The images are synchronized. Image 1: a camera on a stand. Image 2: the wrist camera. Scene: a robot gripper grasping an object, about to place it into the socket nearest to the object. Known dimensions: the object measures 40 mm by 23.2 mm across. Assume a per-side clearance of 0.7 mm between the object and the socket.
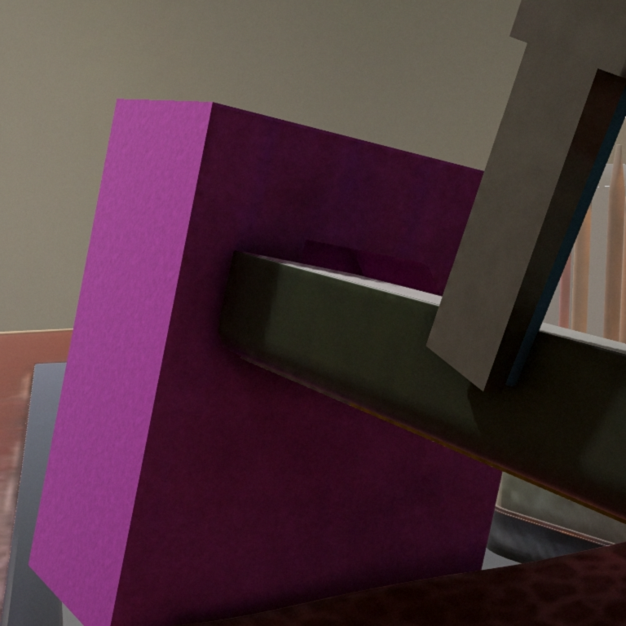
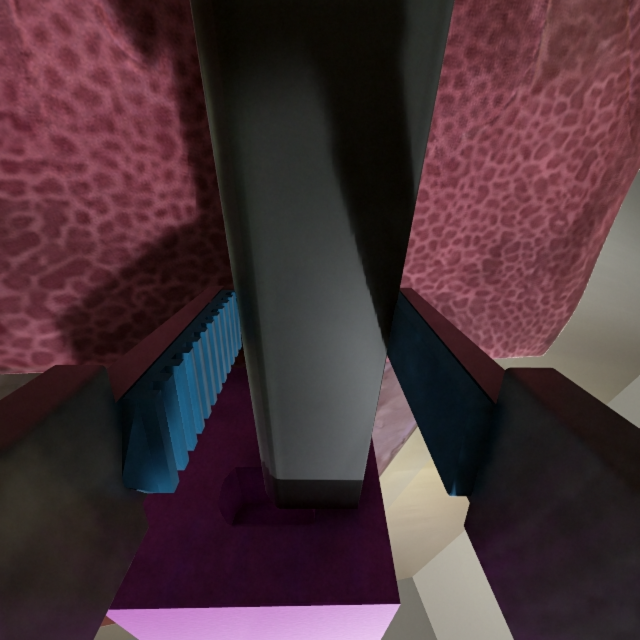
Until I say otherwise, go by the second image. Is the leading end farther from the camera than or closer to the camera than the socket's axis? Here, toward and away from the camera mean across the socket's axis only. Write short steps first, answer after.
The second image: leading end at (311, 482), socket at (267, 493)
The first image: leading end at (298, 313), socket at (368, 304)
Let g be the gap along the axis, d the offset away from the second image's camera, and s the offset to the right in the second image
s ≈ 19.3 mm
In the second image it looks -0.2 mm out along the axis: 0.45 g + 0.89 d - 0.12 s = -0.2
In the first image it looks 6.5 mm across the axis (down is positive): 0.98 d + 0.22 s = 6.5
Solving: g = 0.2 mm, d = 2.3 mm
=> farther
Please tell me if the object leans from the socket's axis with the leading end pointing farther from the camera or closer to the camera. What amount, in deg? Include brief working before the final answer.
If it were straight, the object would be seen about 27° from end-on
It's seen about 28° from end-on
Its back end leans 28 - 27 = 1° farther from the camera, so its leading end points closer to the camera
=> 1° closer
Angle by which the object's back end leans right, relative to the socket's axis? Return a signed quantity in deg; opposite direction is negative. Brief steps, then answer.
Leading end at (311, 482)
50 mm back along its center line: (311, 410)
If it were straight, that would be at (311, 410)
The difference has a component of 0.5 px right
At about 2.78 px/mm, that's 0.5 / 2.78 = 0.2 mm
Its back end leans asin(0.2 / 50) = 0° that way
=> 0
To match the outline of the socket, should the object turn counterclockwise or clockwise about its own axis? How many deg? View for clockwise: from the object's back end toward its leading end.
1° counterclockwise
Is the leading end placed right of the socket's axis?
yes
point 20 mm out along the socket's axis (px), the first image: (416, 318)
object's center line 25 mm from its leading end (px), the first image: (355, 332)
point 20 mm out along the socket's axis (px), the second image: (263, 469)
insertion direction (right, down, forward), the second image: [-0.02, 0.81, 0.59]
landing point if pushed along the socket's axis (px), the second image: (311, 482)
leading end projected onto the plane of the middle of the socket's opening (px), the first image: (297, 313)
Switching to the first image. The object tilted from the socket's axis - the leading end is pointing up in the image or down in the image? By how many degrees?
0°
